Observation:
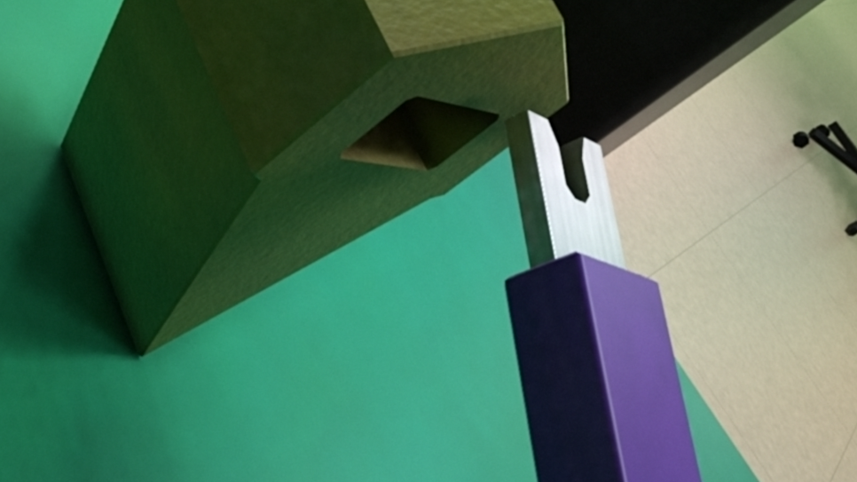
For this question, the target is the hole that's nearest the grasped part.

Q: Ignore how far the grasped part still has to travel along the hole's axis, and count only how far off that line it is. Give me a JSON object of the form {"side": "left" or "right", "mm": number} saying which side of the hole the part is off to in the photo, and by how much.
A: {"side": "right", "mm": 15.7}
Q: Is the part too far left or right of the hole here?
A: right
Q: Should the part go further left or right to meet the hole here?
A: left
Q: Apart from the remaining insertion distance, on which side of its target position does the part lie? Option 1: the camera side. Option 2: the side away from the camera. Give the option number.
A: 2
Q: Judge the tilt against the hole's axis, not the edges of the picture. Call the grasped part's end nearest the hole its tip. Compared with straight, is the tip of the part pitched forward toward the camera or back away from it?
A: The tip is pitched back away from the camera.
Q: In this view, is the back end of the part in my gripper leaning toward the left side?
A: Yes
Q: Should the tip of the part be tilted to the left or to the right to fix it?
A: The tip should be tilted to the left.
